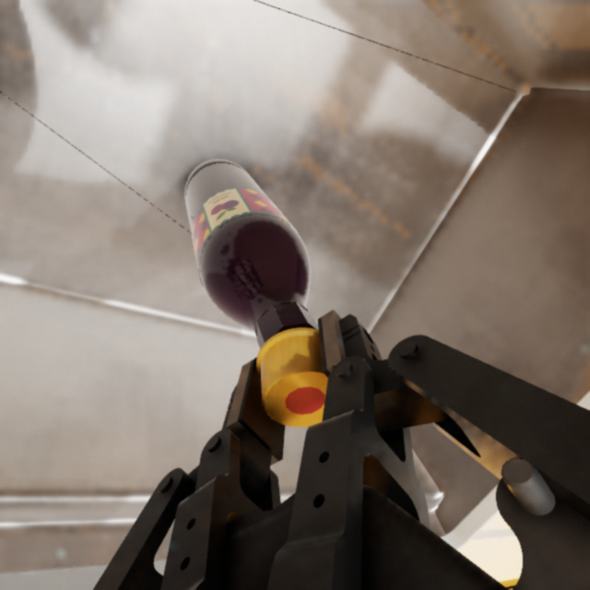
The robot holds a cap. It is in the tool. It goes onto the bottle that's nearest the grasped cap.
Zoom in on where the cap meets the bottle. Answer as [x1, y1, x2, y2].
[210, 290, 350, 430]
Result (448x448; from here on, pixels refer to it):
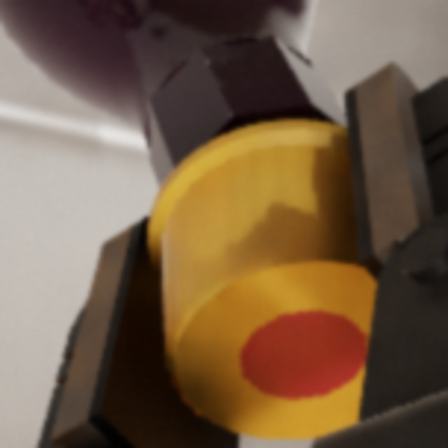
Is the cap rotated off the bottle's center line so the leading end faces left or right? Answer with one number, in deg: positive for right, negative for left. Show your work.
Leading end at (283, 227)
10 mm back along its center line: (293, 287)
If it were straight, that would be at (310, 283)
The difference has a component of 17.0 px left
At about 8.71 px/mm, that's 17.0 / 8.71 = 2.0 mm
Its rear end leans asin(2.0 / 10) = 12° that way, so its leading end points right
So: +12
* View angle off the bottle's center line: 43°
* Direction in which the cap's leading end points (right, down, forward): [-0.10, -0.55, 0.83]
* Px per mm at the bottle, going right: 7.9
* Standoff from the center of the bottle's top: 7.1 mm
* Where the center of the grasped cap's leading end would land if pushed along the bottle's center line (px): (266, 190)
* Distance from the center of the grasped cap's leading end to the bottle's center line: 0.5 mm
